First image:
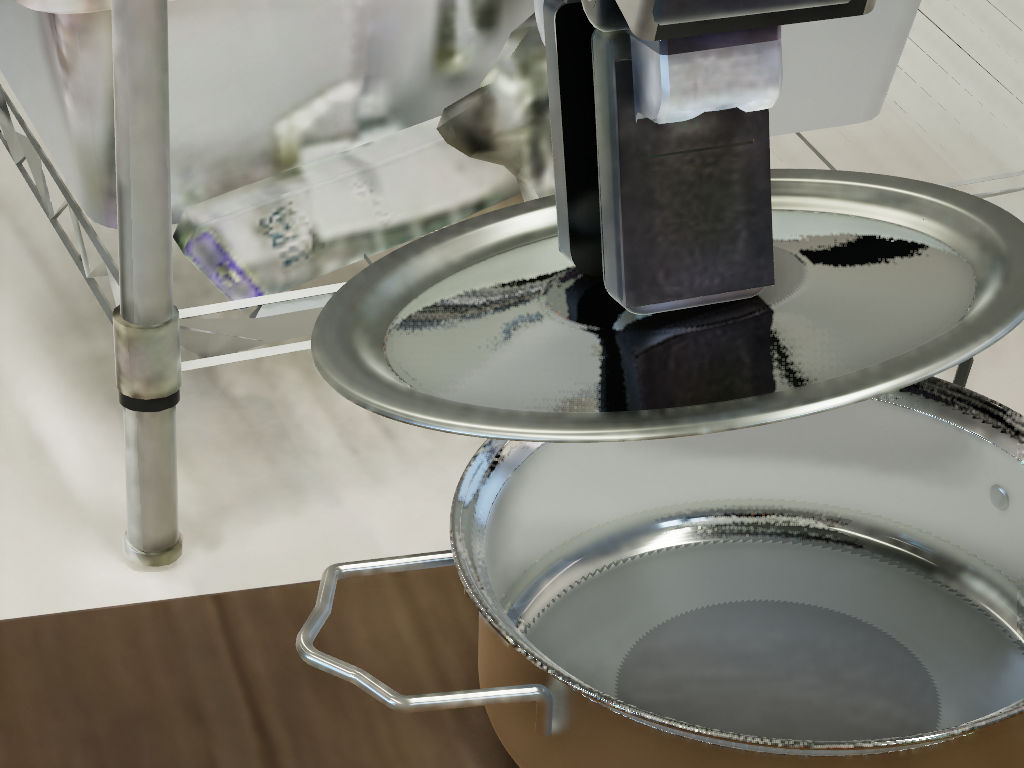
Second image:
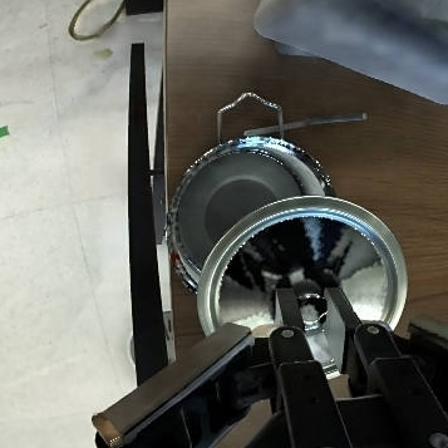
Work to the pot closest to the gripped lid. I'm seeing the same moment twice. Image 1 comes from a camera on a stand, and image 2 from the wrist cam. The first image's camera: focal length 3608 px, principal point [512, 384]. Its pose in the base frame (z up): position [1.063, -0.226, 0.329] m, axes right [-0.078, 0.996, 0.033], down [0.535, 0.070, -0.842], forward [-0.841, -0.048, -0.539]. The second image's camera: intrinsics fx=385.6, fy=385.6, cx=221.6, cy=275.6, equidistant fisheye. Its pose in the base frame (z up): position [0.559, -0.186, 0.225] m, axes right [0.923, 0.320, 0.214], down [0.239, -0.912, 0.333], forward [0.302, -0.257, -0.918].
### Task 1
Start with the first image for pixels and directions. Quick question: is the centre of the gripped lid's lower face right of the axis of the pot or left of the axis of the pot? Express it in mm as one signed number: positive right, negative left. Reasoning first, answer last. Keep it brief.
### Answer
Leading end at [678, 312], pot at [792, 530]
Gap along the axis ≈ 45.3 mm
Pushed straight on, it lands at [659, 586]
Its miss has a component of 128.6 px left
Scale that way ≈ 7.02 px/mm
Offset = 128.6 / 7.02 = 18.3 mm
=> -18.3

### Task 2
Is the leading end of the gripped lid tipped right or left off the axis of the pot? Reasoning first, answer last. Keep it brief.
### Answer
Leading end at [678, 312]
10 mm back along its center line: [670, 242]
If it were straight, that would be at [682, 248]
The difference has a component of 13.3 px left
At about 7.52 px/mm, that's 13.3 / 7.52 = 1.8 mm
Its rear end leans asin(1.8 / 10) = 10° that way, so its leading end points right
=> Right

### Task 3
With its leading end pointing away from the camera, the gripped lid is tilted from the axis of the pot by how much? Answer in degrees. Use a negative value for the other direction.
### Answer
-11

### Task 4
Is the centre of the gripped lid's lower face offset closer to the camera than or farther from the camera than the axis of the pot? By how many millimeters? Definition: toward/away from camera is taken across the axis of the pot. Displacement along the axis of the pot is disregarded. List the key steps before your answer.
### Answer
The first image: leading end at [678, 312], pot at [792, 530]
The second image: leading end at [305, 299], pot at [258, 229]
Let g be the gap along the axis, d the offset away from the first image's camera, and s the offset to the right in the first image
s ≈ -18.3 mm
In the first image it looks 27.7 mm out along the axis: 0.82 g + 0.57 d + 0.01 s = 27.7
In the second image it looks 36.4 mm out along the axis: 0.37 g - 0.89 d - 0.27 s = 36.4
Solving: g = 45.4 mm, d = -16.5 mm
=> Closer, 16.5 mm
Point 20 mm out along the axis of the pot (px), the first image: [803, 414]
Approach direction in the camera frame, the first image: [-0.03, 0.84, 0.54]
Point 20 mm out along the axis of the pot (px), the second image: [270, 238]
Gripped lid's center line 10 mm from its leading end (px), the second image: [309, 311]
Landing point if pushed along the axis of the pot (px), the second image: [272, 268]
